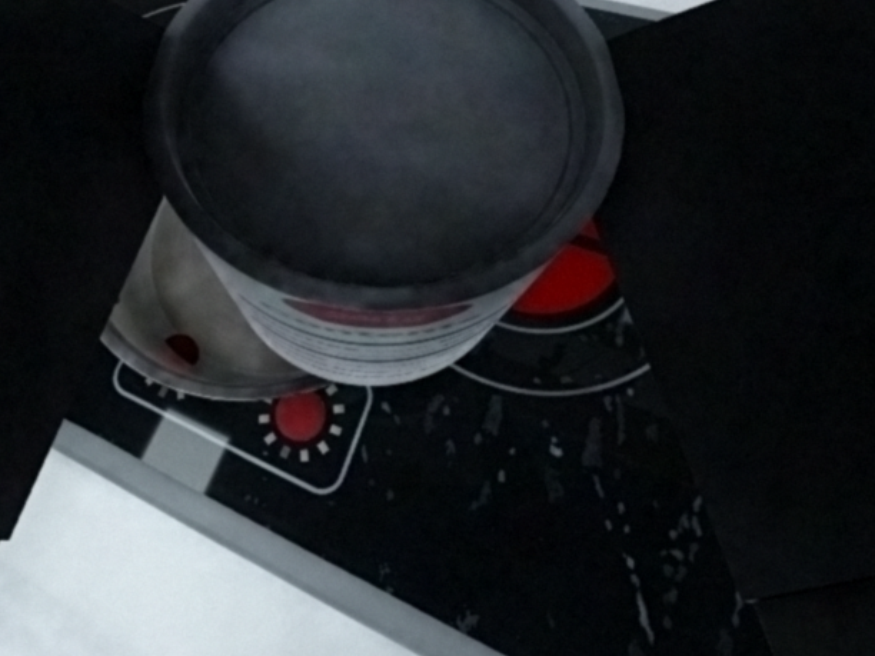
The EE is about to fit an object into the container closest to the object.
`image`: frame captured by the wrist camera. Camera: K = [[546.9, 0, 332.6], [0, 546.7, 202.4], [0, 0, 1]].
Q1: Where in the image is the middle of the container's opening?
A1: x=258, y=189

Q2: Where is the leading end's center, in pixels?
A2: x=368, y=237

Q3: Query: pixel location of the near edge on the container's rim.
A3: x=315, y=376

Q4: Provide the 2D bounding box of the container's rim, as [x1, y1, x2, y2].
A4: [76, 43, 452, 387]

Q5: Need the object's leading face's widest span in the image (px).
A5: 287 px

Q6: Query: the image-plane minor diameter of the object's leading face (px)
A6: 264 px

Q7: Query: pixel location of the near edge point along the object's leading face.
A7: x=423, y=377

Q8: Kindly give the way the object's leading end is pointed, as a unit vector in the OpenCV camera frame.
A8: [0.03, 0.45, 0.89]

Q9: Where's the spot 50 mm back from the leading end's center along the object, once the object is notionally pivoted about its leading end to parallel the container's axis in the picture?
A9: x=347, y=100

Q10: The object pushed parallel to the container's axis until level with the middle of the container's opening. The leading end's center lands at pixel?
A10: x=368, y=242

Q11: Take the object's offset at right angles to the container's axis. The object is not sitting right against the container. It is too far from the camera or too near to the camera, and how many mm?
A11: Too near to the camera, by 23 mm.

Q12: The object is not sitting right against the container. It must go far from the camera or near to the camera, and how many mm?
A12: Far from the camera, by 23 mm.

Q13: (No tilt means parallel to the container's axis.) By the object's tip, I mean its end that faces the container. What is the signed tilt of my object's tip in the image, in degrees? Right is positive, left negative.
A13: -4.6°

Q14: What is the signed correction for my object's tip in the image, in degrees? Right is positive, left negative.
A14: 4.6°
